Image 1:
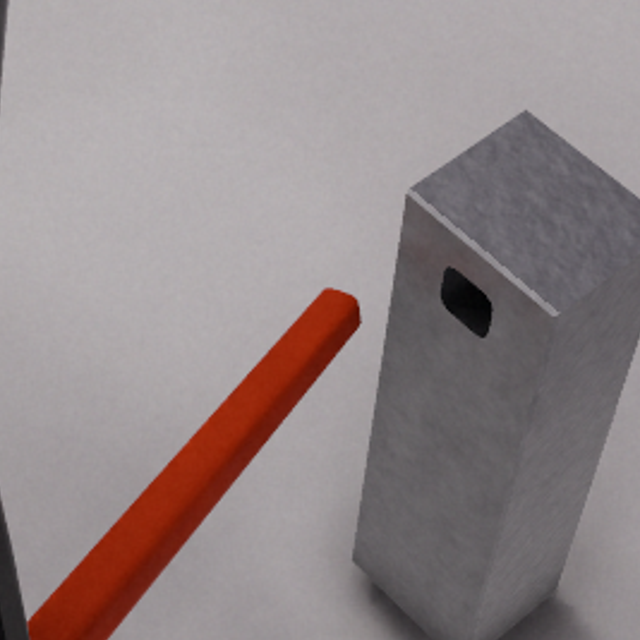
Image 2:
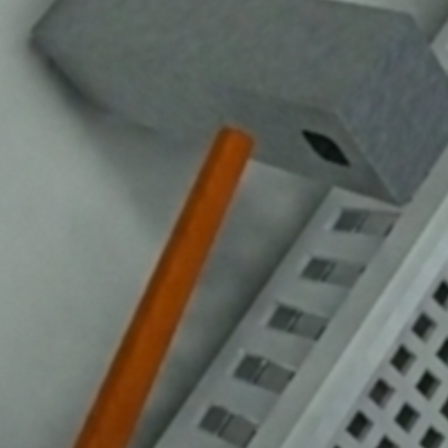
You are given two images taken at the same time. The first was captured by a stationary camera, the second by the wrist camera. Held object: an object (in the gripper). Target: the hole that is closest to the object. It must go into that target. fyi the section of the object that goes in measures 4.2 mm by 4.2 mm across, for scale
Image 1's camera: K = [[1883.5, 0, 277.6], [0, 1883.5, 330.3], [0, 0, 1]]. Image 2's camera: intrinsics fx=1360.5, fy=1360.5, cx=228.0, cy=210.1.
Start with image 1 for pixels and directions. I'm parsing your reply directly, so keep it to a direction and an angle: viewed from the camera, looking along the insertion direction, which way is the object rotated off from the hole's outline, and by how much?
counterclockwise 13.1°

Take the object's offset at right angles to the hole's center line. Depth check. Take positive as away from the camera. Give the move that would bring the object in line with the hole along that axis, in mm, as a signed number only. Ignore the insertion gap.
-7.6

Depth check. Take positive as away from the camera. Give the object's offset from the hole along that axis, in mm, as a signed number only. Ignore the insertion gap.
+7.6

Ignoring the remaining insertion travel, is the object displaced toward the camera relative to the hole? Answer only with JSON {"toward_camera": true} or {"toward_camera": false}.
{"toward_camera": false}

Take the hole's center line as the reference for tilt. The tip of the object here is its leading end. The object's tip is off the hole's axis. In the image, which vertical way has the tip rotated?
Up

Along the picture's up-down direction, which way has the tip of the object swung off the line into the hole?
Upward

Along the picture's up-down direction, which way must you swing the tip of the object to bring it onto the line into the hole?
Downward

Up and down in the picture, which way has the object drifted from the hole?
Up

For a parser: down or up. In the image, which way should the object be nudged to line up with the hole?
down

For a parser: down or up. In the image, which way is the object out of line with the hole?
up

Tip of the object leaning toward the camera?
No

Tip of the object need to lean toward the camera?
Yes

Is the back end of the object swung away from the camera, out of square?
No
